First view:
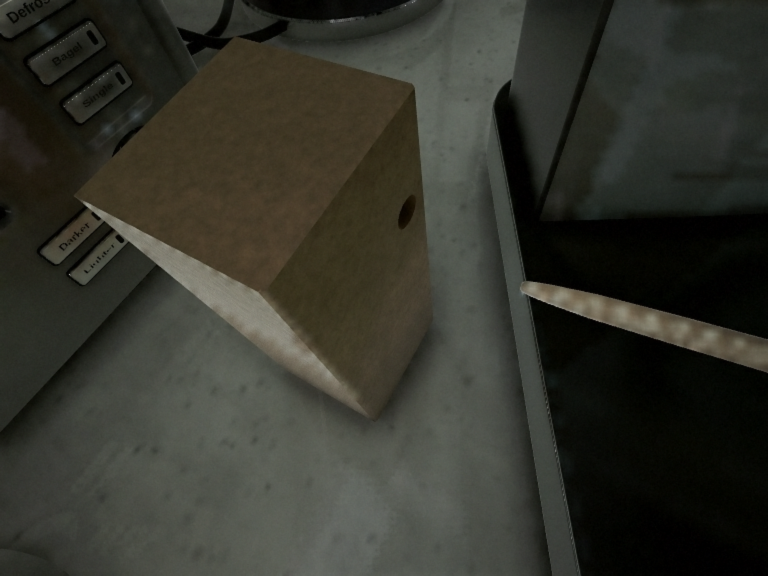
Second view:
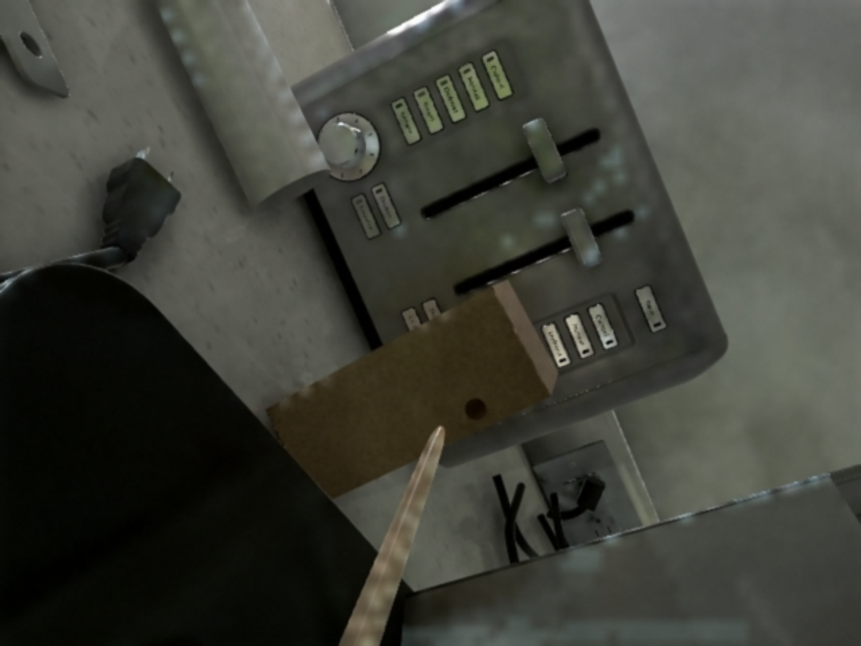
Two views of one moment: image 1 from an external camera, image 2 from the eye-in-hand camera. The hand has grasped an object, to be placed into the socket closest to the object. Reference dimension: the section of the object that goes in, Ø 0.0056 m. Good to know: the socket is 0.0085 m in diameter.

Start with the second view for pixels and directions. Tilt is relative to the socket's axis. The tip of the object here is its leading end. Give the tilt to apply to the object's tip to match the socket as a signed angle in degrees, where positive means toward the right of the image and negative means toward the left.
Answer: +6.9°
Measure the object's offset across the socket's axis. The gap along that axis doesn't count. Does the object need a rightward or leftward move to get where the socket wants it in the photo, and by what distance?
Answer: Rightward, 6.6 mm
